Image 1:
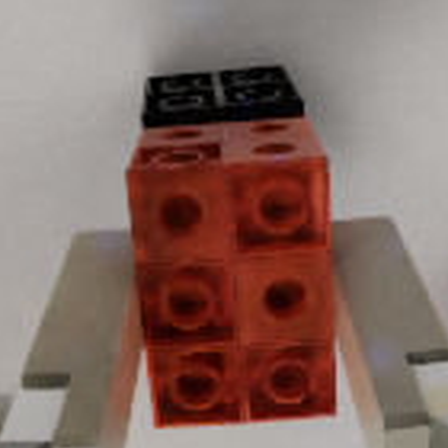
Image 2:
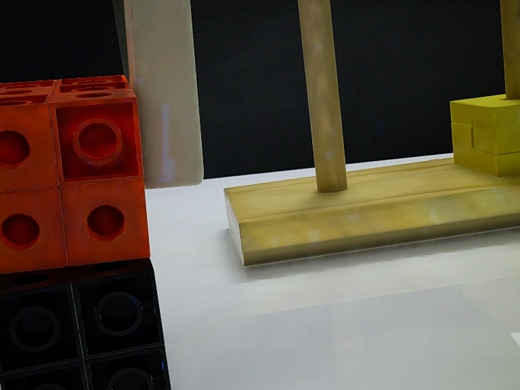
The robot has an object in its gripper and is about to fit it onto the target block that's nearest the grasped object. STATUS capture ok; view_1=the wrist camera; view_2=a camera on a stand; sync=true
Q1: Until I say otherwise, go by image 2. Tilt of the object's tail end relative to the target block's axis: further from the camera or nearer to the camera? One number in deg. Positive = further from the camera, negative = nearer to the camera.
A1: -5
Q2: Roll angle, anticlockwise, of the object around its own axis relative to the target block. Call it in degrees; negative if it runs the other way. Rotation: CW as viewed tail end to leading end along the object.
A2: -1
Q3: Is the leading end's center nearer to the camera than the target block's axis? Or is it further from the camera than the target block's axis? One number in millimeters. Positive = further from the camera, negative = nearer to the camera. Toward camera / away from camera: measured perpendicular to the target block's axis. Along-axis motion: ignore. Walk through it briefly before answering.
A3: Image 2: leading end at (70, 233), target block at (72, 254)
Image 1: leading end at (233, 238), target block at (232, 218)
Let g be the gap along the axis, d the offset away from image 2's camera, and s the offset to the right in image 2
s ≈ 0.5 mm
In image 2 it looks 5.7 mm out along the axis: 0.97 g + 0.22 d = 5.7
In image 1 it looks 4.9 mm out along the axis: 0.39 g + 0.92 d - 0.04 s = 4.9
Solving: g = 5.2 mm, d = 3.2 mm
=> 3.2
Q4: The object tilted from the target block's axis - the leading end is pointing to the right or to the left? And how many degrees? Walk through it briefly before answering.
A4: Leading end at (70, 233)
30 mm back along its center line: (57, 121)
If it were straight, that would be at (51, 121)
The difference has a component of 5.7 px to the right
At about 3.97 px/mm, that's 5.7 / 3.97 = 1.4 mm
Its tail end leans asin(1.4 / 30) = 3° that way, so its leading end points to the left
=> Left, 3°
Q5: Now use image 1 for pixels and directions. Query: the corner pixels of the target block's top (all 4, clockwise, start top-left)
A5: (139, 112), (304, 96), (316, 311), (165, 327)
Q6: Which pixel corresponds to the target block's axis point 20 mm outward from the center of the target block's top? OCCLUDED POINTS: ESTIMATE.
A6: (238, 252)
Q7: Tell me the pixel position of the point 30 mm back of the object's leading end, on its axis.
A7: (236, 287)
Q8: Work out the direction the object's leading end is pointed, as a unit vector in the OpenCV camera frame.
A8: [-0.01, -0.17, 0.98]
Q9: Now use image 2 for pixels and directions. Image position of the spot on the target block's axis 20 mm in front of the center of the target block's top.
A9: (59, 180)
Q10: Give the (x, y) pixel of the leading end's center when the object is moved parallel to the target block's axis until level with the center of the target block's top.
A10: (73, 251)
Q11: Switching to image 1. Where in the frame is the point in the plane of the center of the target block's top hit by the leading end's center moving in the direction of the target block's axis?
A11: (232, 230)
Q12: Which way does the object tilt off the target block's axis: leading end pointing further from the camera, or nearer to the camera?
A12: Further
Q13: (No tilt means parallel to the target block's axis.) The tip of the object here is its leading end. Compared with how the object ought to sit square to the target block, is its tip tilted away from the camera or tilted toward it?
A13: Away from the camera
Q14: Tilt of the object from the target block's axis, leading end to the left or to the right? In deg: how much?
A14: Right, 3°
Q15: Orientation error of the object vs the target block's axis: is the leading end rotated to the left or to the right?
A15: Right
